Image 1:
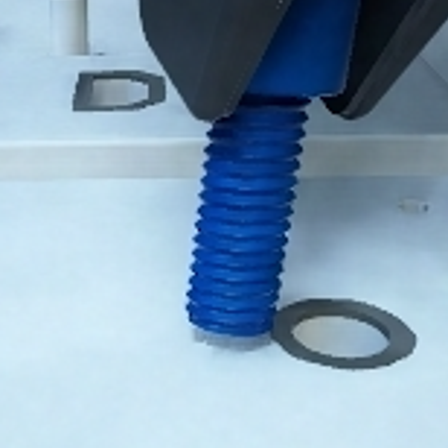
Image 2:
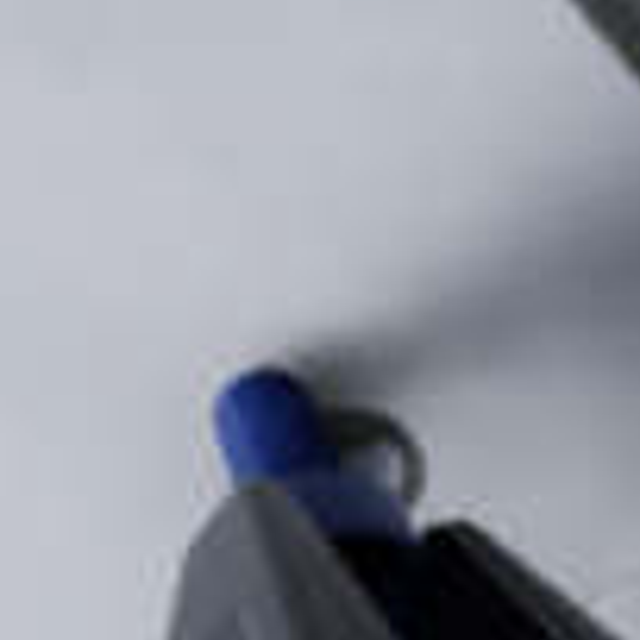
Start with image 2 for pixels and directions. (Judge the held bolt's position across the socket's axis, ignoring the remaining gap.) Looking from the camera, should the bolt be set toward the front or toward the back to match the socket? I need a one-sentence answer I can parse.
It should be set toward the back.
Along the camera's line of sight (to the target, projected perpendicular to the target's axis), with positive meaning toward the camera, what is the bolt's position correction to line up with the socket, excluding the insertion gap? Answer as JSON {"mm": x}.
{"mm": -7.7}
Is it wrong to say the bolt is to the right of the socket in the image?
Yes
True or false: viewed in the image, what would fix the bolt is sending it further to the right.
True
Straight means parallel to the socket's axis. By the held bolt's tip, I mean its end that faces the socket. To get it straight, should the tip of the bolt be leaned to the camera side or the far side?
Lean it 4° to the camera side.
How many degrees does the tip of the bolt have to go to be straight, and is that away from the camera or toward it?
4°, toward the camera
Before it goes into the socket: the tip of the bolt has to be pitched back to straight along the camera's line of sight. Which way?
Toward the lens
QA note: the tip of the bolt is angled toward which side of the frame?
Left
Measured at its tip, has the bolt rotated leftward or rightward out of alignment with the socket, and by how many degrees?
Leftward, 12°
